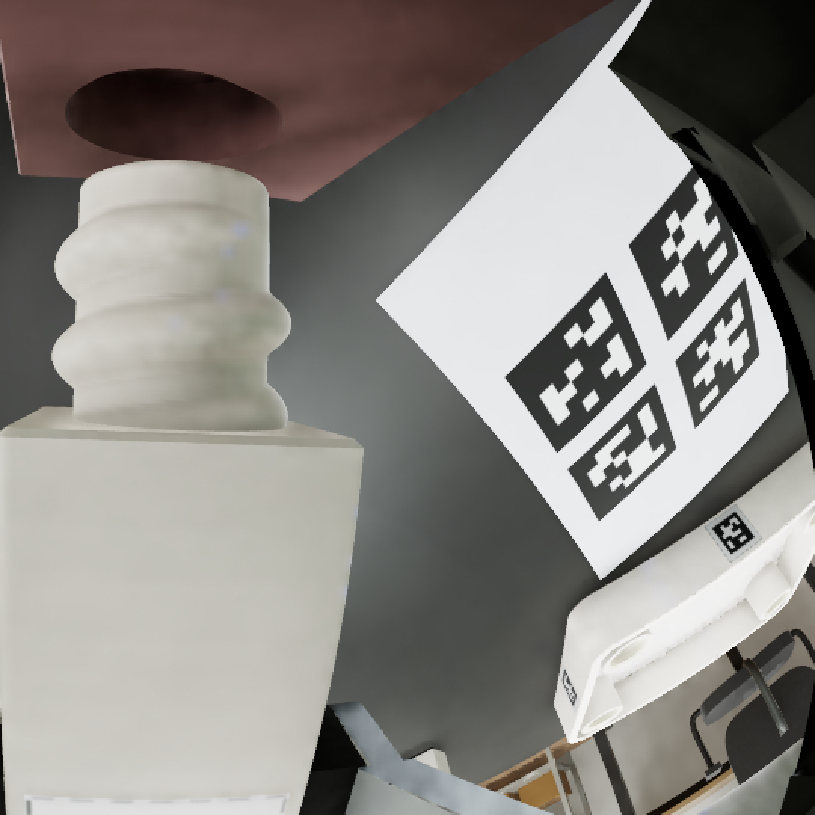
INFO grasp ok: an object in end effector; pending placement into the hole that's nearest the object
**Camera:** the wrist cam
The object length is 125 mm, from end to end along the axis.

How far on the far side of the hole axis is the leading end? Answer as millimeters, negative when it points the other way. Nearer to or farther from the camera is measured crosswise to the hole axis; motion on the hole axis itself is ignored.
-3
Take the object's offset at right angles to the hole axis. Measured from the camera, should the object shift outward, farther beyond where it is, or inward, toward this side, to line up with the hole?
Outward
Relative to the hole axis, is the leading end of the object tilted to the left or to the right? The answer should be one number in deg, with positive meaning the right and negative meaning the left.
-1
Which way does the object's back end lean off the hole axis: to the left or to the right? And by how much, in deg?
right, 1 degree
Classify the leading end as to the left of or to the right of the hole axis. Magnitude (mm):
0 mm
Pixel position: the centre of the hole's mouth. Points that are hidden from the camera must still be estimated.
(177, 120)
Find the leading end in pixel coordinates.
(174, 190)
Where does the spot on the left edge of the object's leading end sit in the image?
(81, 190)
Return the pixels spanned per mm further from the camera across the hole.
3.6
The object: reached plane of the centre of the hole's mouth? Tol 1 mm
no
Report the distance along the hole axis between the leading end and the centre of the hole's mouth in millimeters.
10 mm
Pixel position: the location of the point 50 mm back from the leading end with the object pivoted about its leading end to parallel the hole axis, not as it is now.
(152, 638)
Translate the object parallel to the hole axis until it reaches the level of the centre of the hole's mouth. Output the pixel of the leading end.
(175, 110)
